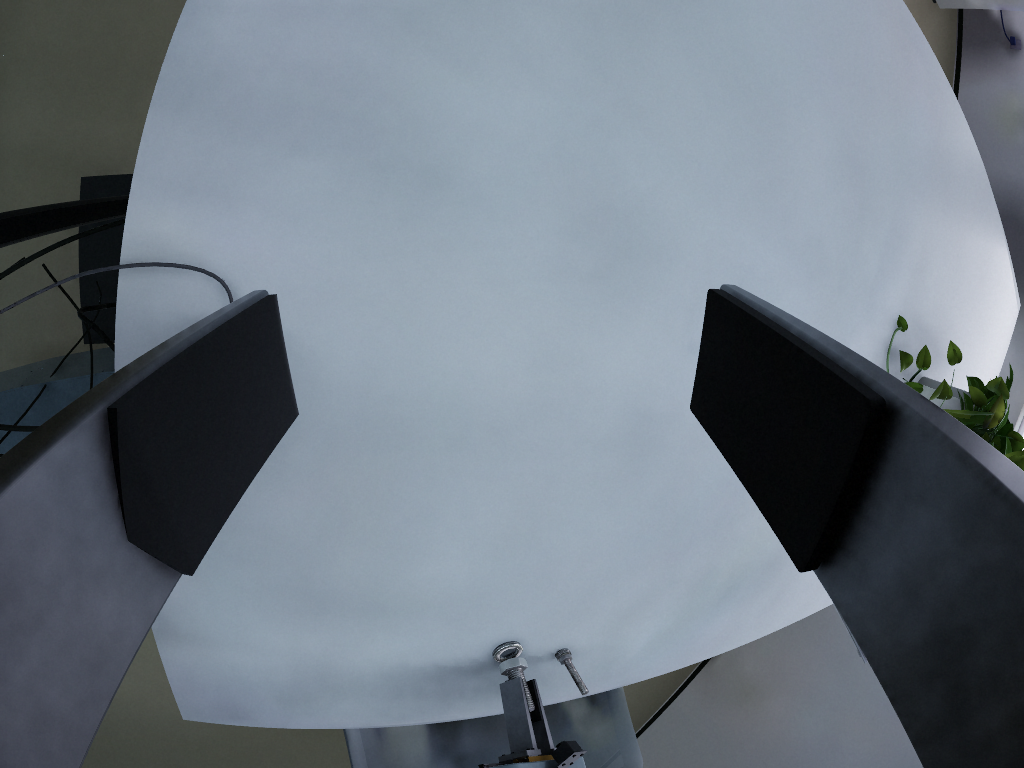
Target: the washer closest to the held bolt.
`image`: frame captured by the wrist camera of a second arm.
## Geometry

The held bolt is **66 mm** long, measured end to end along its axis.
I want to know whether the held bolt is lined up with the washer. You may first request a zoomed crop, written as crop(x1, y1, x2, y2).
crop(450, 610, 550, 710)
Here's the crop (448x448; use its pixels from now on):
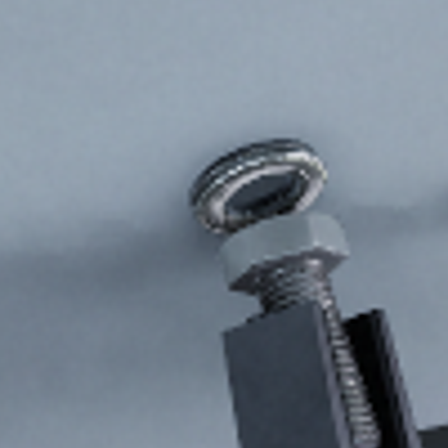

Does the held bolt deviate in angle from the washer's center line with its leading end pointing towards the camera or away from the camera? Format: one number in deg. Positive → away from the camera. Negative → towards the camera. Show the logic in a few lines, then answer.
If it were straight, the held bolt would be seen about 61° from end-on
It's seen about 70° from end-on
Its back end leans 70 - 61 = 9° away from the camera, so its leading end points towards the camera
Final answer: -9

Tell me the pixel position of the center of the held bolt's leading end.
(276, 234)

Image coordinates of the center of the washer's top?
(263, 196)

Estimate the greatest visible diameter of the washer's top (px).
139 px

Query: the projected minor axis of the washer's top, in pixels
67 px

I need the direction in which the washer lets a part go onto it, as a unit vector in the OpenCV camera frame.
[-0.36, -0.39, 0.85]

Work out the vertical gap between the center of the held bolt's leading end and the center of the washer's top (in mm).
3.8 mm

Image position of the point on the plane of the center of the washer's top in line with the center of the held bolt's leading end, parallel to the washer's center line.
(271, 223)

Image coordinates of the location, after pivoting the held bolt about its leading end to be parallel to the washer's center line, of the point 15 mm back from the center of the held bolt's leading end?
(297, 277)
